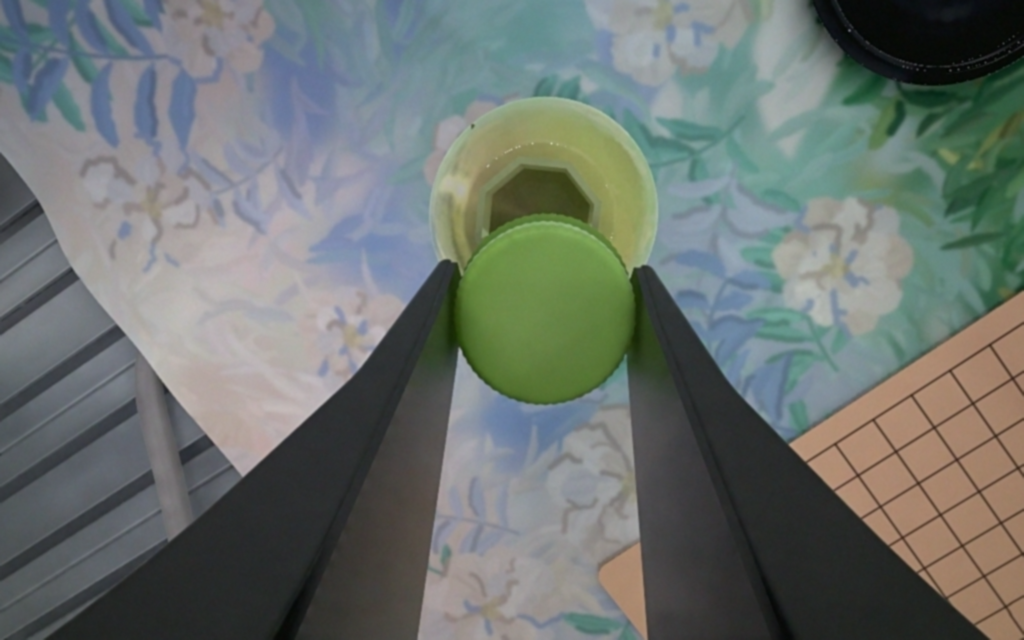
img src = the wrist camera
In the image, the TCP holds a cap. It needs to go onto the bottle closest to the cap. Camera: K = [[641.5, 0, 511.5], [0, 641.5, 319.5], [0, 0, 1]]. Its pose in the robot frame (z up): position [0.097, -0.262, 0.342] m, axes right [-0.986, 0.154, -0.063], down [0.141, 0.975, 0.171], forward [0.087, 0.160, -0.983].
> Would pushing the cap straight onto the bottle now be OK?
No. Shift the cap 1.7 mm to the left and 14.9 mm toward the top of the picture. Then push it straight on.
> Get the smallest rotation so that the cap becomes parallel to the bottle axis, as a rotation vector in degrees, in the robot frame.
[1, 1, 0]
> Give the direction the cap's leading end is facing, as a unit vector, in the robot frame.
[0.01, -0.01, -1.00]
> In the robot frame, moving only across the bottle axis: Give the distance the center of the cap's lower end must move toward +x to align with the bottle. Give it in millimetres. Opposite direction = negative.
-0.6
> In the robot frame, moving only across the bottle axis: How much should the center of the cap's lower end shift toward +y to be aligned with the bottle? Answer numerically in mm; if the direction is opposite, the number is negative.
-14.9
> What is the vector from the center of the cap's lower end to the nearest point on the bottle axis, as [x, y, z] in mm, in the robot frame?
[-0.6, -14.9, 0.0]
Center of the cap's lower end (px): (544, 301)
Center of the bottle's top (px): (537, 221)
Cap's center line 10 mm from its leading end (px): (544, 310)
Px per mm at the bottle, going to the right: 4.9
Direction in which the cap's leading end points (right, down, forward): [0.05, -0.18, 0.98]
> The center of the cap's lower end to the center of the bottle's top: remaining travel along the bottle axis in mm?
Hard to tell when looking along the axis: about 8 to 22 mm. A side view would settle it.
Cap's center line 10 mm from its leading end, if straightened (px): (543, 309)
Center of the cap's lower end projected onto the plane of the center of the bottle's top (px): (545, 293)
